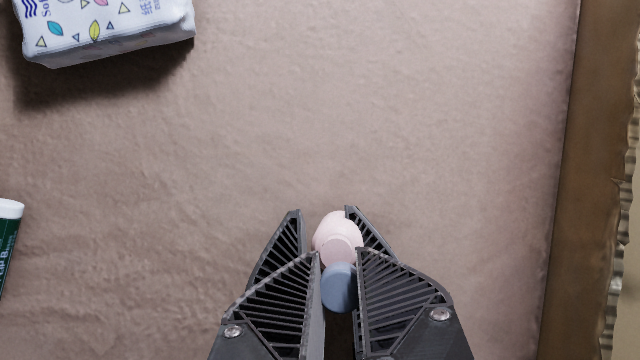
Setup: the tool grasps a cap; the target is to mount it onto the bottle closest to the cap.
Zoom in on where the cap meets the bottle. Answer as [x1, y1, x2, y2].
[290, 210, 440, 360]
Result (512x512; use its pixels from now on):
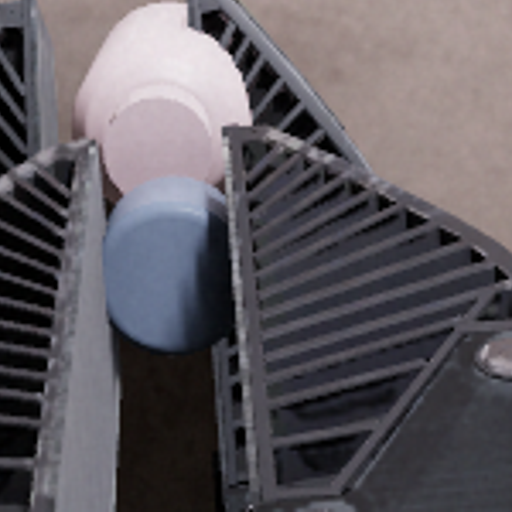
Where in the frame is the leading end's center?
[175, 246]
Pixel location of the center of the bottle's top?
[157, 151]
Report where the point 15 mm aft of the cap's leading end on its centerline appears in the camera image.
[171, 281]
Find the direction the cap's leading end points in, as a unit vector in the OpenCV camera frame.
[0.07, -0.02, 1.00]
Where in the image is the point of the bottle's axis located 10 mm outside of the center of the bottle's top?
[155, 168]
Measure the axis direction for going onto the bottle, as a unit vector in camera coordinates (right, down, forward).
[0.06, -0.02, 1.00]
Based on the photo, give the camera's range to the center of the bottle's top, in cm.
18.5 cm
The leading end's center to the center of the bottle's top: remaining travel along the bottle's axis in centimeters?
Can't tell exactly from nearly end-on: probably 0.00 to 1.40 cm. A side view would help.
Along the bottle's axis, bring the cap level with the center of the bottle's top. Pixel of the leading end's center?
[175, 244]
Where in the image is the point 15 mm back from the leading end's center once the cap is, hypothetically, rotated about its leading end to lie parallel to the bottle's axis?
[172, 281]
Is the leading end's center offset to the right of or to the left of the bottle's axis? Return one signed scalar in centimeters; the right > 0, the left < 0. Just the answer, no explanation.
0.18
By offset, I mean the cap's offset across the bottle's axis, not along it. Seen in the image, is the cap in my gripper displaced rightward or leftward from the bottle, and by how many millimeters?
Rightward, 1.8 mm
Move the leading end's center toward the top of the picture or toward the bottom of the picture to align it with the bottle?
Up
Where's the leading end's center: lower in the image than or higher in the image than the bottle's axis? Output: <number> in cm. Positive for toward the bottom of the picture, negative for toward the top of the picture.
0.98
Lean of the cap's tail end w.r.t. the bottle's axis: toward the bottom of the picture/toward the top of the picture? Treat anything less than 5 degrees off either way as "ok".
ok
